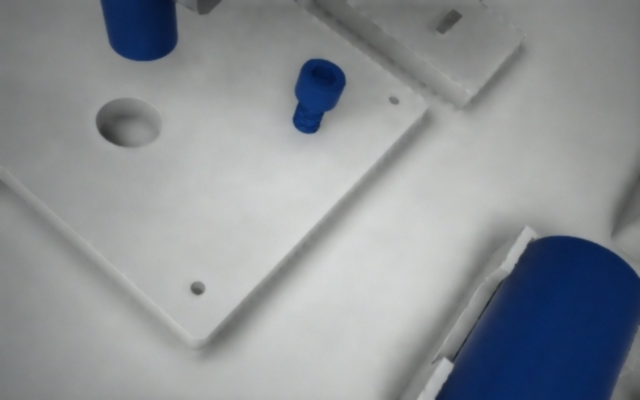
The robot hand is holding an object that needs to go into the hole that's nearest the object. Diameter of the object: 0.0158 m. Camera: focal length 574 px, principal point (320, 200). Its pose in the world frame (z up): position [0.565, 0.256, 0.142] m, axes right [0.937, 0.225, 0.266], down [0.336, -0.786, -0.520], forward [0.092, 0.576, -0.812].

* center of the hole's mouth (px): (129, 121)
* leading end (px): (143, 38)
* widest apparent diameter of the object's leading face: 69 px
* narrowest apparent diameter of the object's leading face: 48 px
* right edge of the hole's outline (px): (162, 123)
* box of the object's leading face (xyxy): [108, 15, 177, 62]
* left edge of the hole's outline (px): (96, 119)
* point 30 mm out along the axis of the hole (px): (129, 37)
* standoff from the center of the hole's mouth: 25.5 mm
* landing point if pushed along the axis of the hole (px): (142, 108)
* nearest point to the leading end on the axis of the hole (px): (129, 51)

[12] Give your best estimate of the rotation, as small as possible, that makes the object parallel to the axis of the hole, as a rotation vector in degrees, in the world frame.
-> [-3, 6, 0]

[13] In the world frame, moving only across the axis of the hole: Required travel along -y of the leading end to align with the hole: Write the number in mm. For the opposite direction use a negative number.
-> 5.6

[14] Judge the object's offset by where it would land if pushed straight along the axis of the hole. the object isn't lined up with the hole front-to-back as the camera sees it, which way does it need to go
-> forward, toward the camera

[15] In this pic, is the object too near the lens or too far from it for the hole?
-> Too far

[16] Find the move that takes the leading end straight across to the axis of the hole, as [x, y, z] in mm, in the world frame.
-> [-1.1, -5.6, 0.0]

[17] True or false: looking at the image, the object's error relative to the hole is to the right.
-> True
